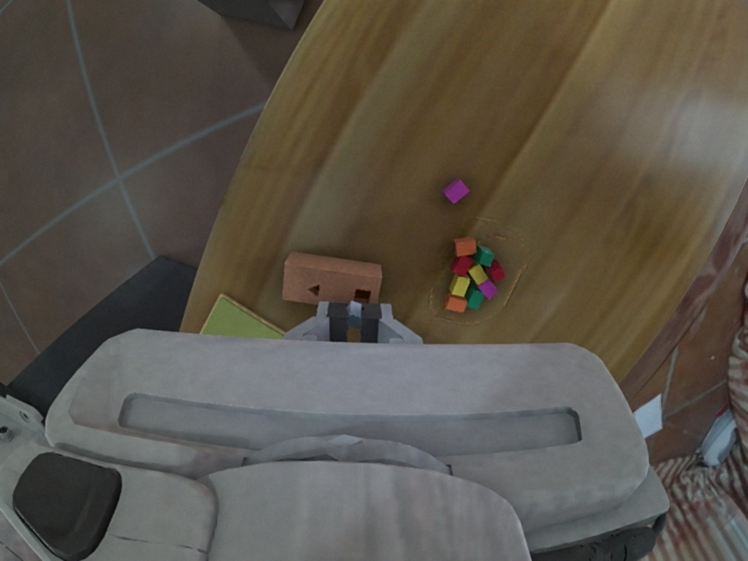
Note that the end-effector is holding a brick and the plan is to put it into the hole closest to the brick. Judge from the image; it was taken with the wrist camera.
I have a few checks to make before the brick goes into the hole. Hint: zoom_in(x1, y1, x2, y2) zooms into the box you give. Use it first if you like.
zoom_in(300, 250, 400, 350)
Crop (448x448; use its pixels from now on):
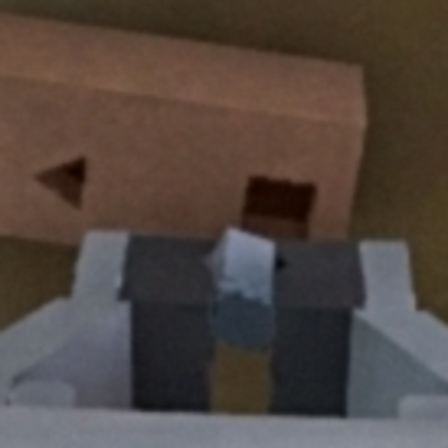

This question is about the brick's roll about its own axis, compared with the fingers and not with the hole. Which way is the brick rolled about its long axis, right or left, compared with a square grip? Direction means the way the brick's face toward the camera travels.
Right

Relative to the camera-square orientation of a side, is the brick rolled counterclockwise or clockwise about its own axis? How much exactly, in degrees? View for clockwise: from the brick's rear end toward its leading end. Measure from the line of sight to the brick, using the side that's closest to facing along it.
Clockwise, 18.3°

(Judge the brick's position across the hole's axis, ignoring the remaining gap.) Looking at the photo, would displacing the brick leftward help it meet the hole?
No

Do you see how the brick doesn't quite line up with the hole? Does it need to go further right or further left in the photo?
It needs to go further right.

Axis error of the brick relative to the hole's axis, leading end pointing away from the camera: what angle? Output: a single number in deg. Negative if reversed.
-8.4

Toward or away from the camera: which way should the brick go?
Toward the camera

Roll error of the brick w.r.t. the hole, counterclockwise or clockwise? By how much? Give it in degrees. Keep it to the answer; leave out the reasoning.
Clockwise, 12.6°

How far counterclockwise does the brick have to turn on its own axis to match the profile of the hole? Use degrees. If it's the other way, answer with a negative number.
12.6
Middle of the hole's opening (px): (278, 212)
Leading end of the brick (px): (247, 261)
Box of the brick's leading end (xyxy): [204, 226, 290, 296]
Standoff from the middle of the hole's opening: 7.1 mm
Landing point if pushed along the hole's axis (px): (248, 233)
